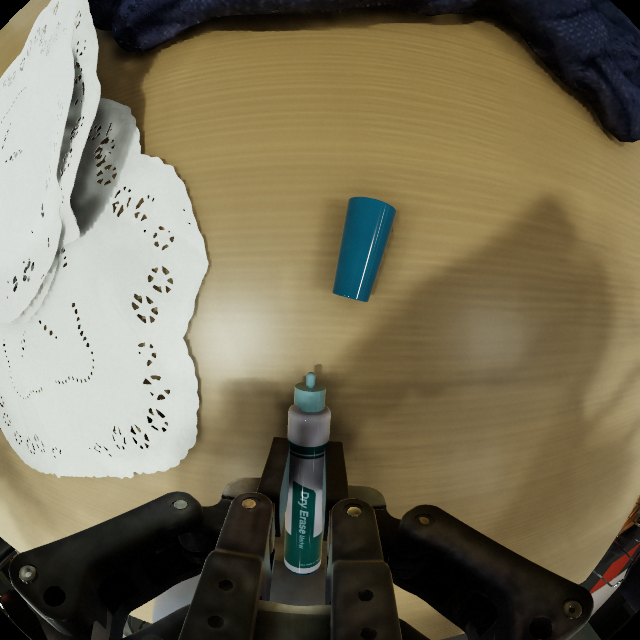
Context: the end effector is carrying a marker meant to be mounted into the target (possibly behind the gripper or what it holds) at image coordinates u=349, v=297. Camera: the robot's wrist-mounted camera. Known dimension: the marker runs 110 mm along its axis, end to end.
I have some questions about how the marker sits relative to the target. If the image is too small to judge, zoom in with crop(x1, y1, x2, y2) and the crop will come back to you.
crop(220, 280, 450, 510)
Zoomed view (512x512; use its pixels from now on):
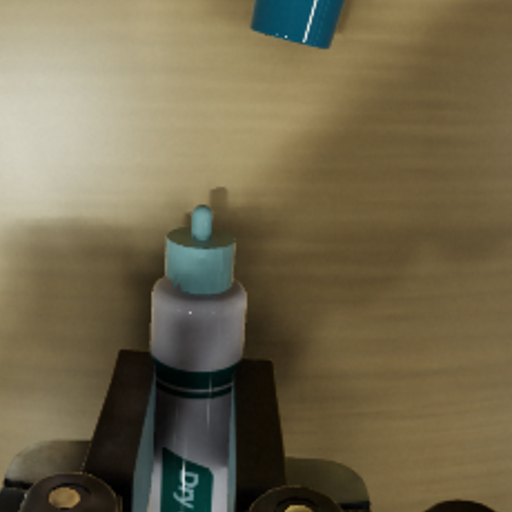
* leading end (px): (203, 204)
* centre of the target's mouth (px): (289, 39)
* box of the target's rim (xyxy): [253, 30, 324, 49]
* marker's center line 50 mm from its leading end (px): (191, 447)
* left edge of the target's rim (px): (253, 30)
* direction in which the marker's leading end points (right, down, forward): [0.06, -0.99, -0.10]
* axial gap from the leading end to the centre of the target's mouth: 30.0 mm
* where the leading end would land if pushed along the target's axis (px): (247, 29)
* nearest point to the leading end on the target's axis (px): (242, 217)
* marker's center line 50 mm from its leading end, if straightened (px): (143, 439)
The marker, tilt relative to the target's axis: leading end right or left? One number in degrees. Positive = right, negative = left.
-11
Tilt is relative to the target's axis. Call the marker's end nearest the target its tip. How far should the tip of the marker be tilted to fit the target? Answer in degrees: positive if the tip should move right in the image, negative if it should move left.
+11°
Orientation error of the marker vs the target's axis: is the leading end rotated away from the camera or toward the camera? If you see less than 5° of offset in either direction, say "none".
none
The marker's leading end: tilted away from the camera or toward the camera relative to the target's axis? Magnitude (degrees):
0°
